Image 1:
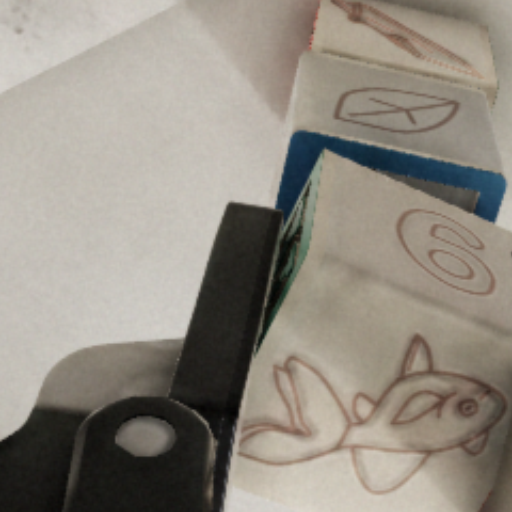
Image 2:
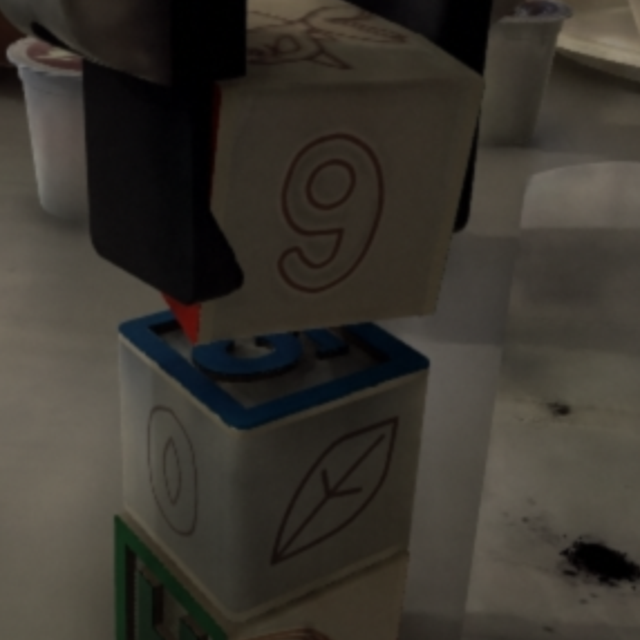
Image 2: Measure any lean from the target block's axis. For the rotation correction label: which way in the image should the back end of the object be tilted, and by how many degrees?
Left, 4°

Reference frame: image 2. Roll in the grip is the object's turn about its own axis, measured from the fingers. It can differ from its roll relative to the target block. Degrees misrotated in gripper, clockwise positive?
+15°

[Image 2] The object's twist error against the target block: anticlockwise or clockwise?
The twist error is clockwise.

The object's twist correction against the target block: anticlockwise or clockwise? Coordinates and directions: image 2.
The twist correction is anticlockwise.

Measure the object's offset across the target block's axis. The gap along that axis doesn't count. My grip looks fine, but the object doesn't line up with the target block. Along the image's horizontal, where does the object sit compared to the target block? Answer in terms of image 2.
To the left of it.

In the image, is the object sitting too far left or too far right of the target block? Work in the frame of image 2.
Left

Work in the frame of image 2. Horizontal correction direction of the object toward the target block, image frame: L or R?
R

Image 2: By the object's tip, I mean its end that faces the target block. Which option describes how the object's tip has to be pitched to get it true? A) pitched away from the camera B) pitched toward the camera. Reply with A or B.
B

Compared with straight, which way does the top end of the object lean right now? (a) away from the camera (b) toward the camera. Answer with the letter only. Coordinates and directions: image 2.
b

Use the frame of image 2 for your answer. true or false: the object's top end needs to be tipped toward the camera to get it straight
false
